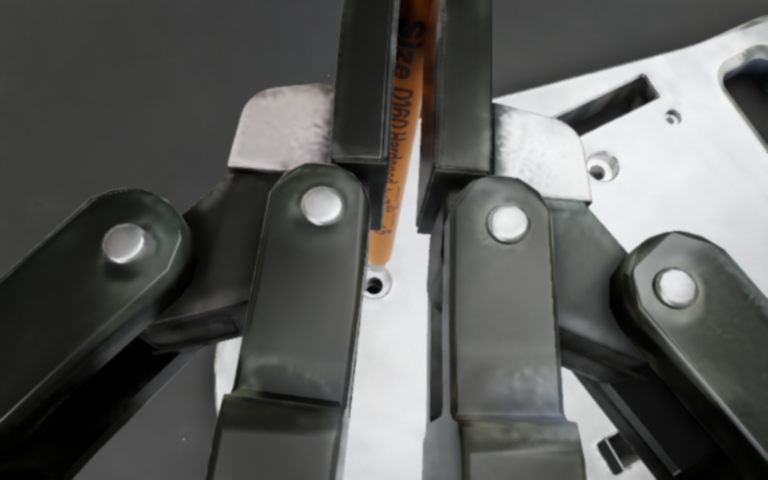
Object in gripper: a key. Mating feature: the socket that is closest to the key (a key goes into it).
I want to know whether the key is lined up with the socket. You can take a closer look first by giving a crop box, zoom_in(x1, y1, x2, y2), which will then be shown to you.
zoom_in(290, 190, 440, 340)
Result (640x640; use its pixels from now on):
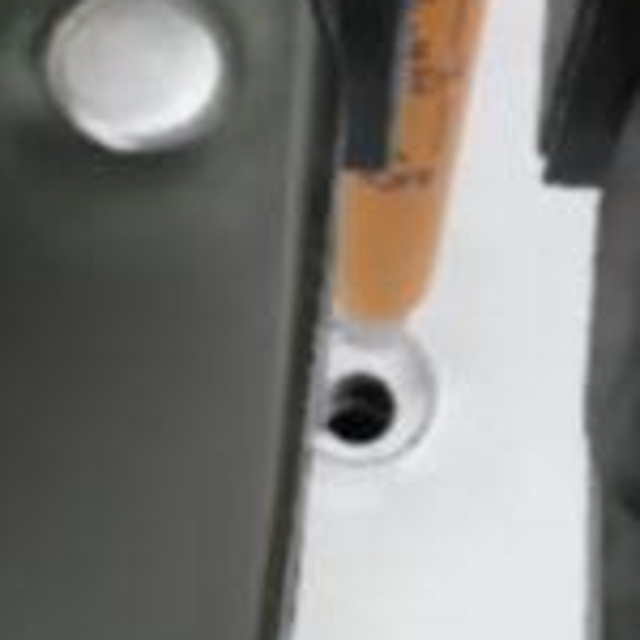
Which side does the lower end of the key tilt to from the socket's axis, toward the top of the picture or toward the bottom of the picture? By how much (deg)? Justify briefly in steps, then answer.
Lower end at (370, 325)
30 mm back along its center line: (393, 160)
If it were straight, that would be at (383, 201)
The difference has a component of 41.0 px toward the top of the picture
At about 15.32 px/mm, that's 41.0 / 15.32 = 2.7 mm
Its upper end leans asin(2.7 / 30) = 5° that way, so its lower end points toward the bottom of the picture
Answer: 5 deg down
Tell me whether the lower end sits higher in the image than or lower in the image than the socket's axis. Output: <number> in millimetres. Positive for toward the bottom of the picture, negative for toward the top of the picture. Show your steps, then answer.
Lower end at (370, 325), socket at (360, 390)
Gap along the axis ≈ 38.7 mm
Pushed straight in, it lands at (357, 443)
Its miss has a component of 52.3 px toward the bottom of the picture
Scale that way ≈ 11.53 px/mm
Offset = 52.3 / 11.53 = 4.5 mm
Answer: 4.5
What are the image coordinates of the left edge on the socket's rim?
(290, 390)
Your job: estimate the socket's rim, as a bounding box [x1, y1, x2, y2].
[290, 323, 430, 459]
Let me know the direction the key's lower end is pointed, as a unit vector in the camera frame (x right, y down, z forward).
[-0.06, 0.38, 0.92]
